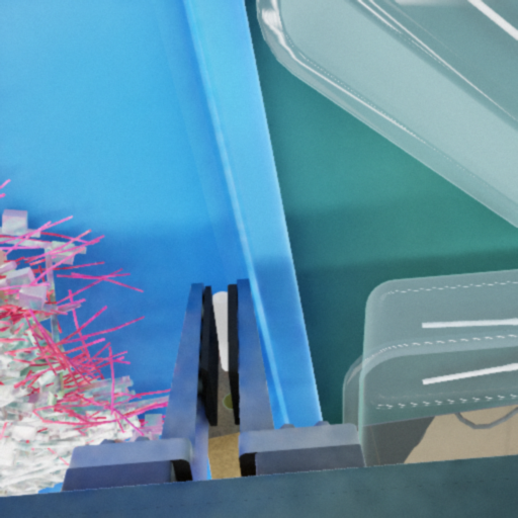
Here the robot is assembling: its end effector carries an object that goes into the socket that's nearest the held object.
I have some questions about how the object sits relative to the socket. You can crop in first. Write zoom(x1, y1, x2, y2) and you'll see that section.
zoom(130, 260, 310, 440)
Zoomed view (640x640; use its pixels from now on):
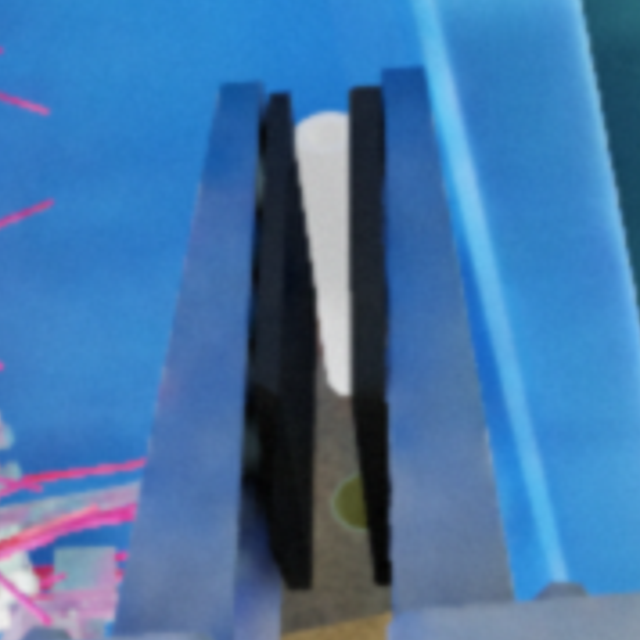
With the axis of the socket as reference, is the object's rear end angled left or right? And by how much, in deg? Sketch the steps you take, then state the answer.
Leading end at [358, 374]
30 mm back along its center line: [327, 141]
If it were straight, that would be at [332, 139]
The difference has a component of 4.3 px left
At about 10.72 px/mm, that's 4.3 / 10.72 = 0.4 mm
Its rear end leans asin(0.4 / 30) = 1° that way, so its leading end points right
Final answer: left, 1°
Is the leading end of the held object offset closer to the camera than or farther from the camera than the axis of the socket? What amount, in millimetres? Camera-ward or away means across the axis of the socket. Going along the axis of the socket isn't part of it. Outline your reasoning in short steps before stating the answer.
Leading end at [358, 374], socket at [371, 500]
Gap along the axis ≈ 21.5 mm
Pushed straight in, it lands at [375, 521]
Its miss has a component of 21.6 px closer to the camera
Scale that way ≈ 6.97 px/mm
Offset = 21.6 / 6.97 = 3.1 mm
Final answer: closer, 3.1 mm
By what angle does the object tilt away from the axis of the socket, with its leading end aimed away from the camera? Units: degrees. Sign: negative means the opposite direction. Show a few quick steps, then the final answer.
Leading end at [358, 374]
30 mm back along its center line: [327, 141]
If it were straight, that would be at [332, 139]
The difference has a component of 1.8 px closer to the camera
At about 6.47 px/mm, that's 1.8 / 6.47 = 0.3 mm
Its rear end leans asin(0.3 / 30) = 1° that way, so its leading end points farther from the camera
Final answer: +1
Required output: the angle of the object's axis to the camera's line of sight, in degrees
46°
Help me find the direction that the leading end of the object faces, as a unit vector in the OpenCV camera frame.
[0.07, 0.82, 0.56]
